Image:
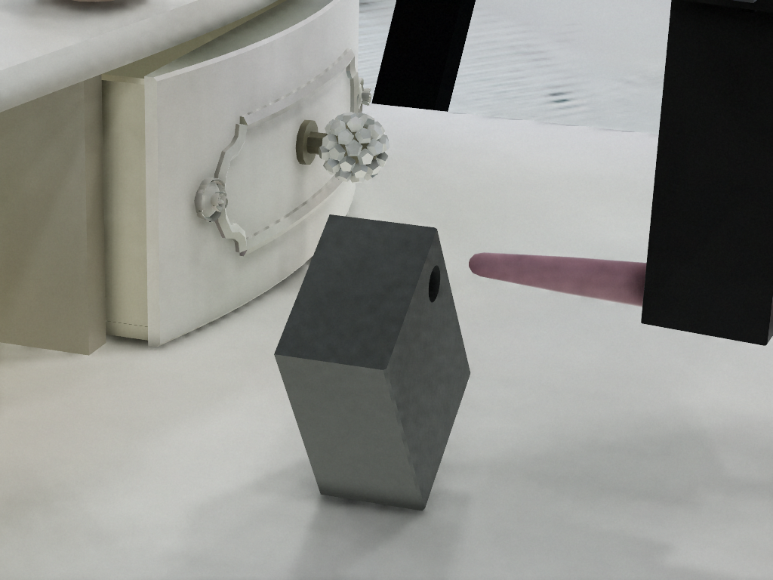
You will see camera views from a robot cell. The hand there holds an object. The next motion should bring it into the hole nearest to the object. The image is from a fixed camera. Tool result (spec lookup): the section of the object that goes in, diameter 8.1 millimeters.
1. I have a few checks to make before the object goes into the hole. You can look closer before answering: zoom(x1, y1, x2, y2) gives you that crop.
zoom(400, 100, 640, 340)
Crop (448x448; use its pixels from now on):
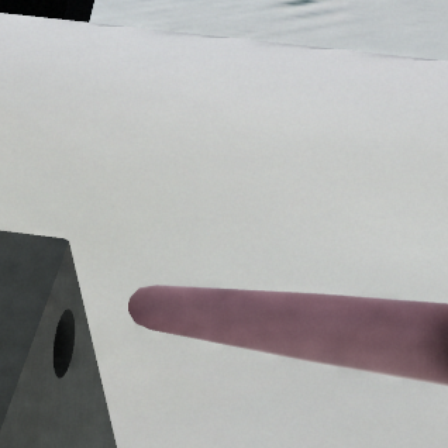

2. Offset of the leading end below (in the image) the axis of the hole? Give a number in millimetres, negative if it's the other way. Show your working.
Leading end at (130, 304), hole at (64, 343)
Gap along the axis ≈ 6.6 mm
Pushed straight in, it lands at (81, 298)
Its miss has a component of 47.5 px toward the top of the picture
Scale that way ≈ 7.96 px/mm
Offset = 47.5 / 7.96 = 6.0 mm
Answer: -6.0

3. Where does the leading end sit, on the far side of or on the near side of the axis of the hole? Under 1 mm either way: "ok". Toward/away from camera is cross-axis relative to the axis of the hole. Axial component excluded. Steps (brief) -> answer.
Leading end at (130, 304), hole at (64, 343)
Gap along the axis ≈ 6.6 mm
Pushed straight in, it lands at (81, 298)
Its miss has a component of 10.9 px to the far side
Scale that way ≈ 2.28 px/mm
Offset = 10.9 / 2.28 = 4.8 mm
Answer: Far side

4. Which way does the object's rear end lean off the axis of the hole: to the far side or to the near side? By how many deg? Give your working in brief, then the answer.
Leading end at (130, 304)
30 mm back along its center line: (361, 333)
If it were straight, that would be at (362, 334)
The difference has a component of 1.3 px to the near side
At about 1.83 px/mm, that's 1.3 / 1.83 = 0.7 mm
Its rear end leans asin(0.7 / 30) = 1° that way, so its leading end points to the far side
Answer: 1° to the near side
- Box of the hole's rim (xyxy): [53, 309, 75, 378]
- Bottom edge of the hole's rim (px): (59, 378)
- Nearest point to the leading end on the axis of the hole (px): (114, 350)
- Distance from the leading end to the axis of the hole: 7.6 mm
